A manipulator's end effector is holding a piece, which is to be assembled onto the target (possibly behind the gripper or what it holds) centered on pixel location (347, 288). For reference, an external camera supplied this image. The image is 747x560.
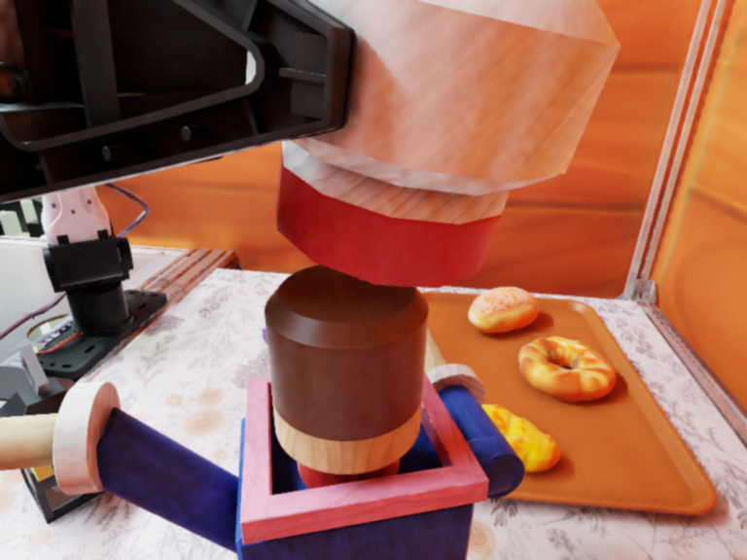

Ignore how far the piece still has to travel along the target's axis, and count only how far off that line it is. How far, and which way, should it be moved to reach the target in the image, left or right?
9 mm left

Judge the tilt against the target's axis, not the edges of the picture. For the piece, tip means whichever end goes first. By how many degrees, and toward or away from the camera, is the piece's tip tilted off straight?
8 degrees, away from the camera.

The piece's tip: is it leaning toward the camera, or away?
away

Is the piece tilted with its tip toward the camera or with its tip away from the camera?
It's tilted 8° with its tip away from the camera.

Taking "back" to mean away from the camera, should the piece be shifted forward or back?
forward

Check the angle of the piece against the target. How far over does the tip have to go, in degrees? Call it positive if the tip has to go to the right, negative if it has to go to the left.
+11°
